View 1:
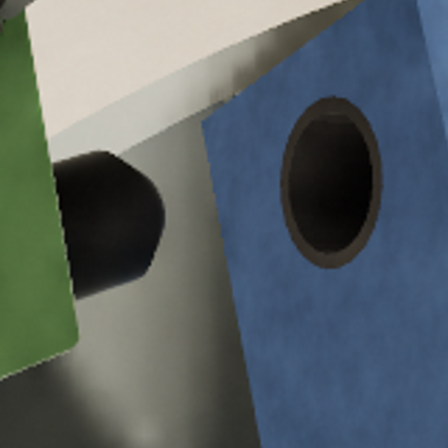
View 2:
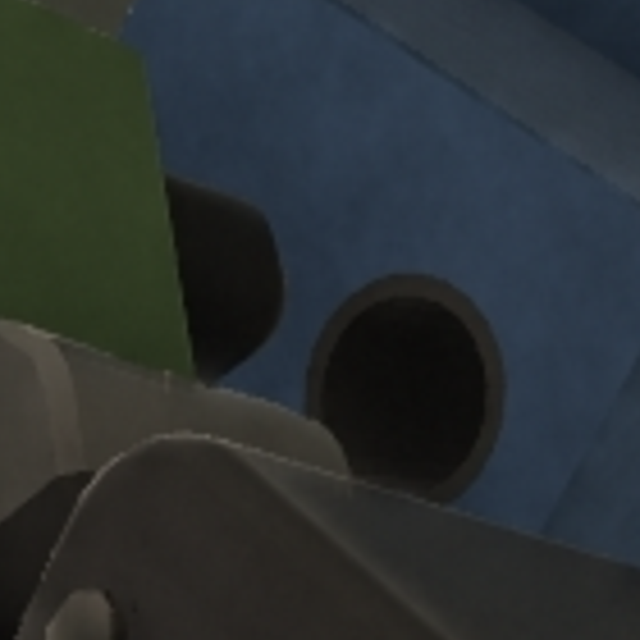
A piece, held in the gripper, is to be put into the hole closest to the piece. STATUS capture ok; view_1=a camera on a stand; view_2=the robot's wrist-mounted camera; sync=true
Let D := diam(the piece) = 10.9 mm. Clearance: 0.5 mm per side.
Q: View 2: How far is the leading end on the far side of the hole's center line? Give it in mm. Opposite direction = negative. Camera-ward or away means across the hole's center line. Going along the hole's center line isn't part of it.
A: -1
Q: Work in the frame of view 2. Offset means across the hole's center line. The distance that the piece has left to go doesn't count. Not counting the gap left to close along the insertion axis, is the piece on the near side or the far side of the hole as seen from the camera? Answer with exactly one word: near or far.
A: near
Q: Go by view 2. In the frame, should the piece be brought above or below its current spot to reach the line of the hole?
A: Below
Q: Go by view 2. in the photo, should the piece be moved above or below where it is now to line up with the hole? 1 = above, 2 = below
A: 2
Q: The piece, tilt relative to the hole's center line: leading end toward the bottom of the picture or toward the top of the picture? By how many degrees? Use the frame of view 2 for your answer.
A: 8 degrees down
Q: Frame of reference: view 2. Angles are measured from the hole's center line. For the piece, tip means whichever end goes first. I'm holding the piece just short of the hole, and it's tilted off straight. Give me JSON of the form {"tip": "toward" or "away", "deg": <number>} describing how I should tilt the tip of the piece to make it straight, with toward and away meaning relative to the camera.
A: {"tip": "away", "deg": 14}
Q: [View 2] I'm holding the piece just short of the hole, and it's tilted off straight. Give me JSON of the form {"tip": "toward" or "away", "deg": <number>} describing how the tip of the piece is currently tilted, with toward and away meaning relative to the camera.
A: {"tip": "toward", "deg": 14}
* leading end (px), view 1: (142, 206)
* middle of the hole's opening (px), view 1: (329, 183)
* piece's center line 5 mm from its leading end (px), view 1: (92, 222)
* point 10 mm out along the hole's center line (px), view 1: (231, 180)
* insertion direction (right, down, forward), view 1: [0.81, -0.01, 0.59]
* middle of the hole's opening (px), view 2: (402, 395)
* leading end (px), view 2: (252, 304)
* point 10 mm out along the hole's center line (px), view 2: (300, 383)
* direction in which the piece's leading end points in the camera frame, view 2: [0.80, 0.26, 0.55]
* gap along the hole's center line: 16 mm
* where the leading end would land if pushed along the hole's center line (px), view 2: (422, 329)
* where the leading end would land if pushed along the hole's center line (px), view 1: (305, 209)
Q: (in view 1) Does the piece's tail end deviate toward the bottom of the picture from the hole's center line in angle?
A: yes
